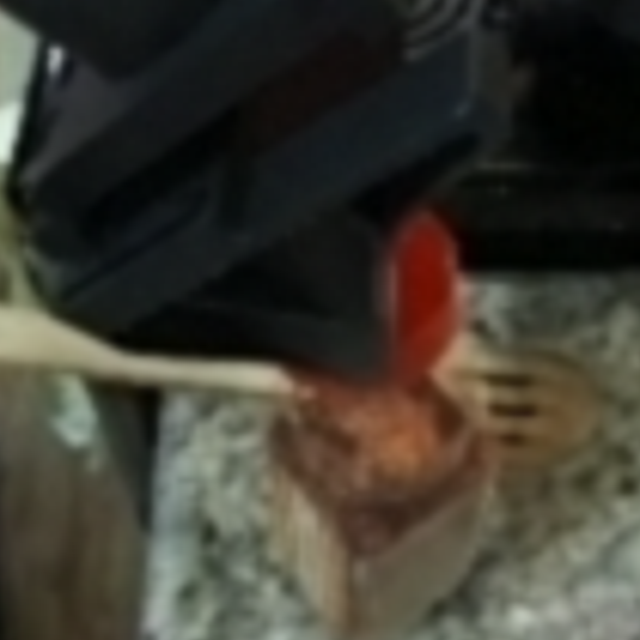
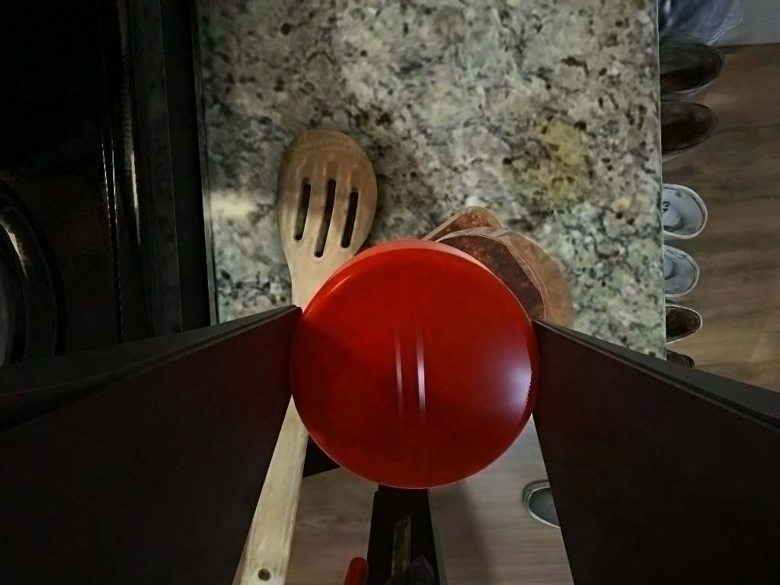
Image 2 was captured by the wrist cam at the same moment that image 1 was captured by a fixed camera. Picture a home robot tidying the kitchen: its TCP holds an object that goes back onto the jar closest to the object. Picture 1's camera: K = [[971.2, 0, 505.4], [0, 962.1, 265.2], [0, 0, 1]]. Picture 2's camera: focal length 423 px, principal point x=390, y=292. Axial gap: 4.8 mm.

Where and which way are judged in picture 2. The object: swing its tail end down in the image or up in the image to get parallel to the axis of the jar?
up
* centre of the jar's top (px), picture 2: x=482, y=319
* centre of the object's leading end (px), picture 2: x=411, y=346
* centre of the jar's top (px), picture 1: x=386, y=379
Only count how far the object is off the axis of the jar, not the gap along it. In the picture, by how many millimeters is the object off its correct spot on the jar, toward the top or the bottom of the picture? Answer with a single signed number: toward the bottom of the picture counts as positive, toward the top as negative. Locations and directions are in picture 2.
+7 mm
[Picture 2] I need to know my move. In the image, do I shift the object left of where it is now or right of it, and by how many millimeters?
Right of it, 20 mm
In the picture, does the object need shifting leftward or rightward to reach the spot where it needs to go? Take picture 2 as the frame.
It needs shifting rightward.
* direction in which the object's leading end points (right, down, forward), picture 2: [0.02, -0.18, 0.98]
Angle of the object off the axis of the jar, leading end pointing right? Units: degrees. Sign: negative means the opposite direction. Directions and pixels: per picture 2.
-0.1
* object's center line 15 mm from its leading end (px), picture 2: x=413, y=366
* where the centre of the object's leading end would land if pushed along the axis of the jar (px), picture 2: x=411, y=343
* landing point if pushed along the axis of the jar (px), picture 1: x=361, y=320
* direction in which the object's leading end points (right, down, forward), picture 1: [0.02, 0.60, 0.80]
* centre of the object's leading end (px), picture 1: x=362, y=310
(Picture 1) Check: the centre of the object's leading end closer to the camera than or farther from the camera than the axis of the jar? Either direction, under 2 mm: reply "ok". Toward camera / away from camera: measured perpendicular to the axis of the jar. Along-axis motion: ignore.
farther
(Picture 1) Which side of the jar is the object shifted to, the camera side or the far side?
The far side, 20 mm.
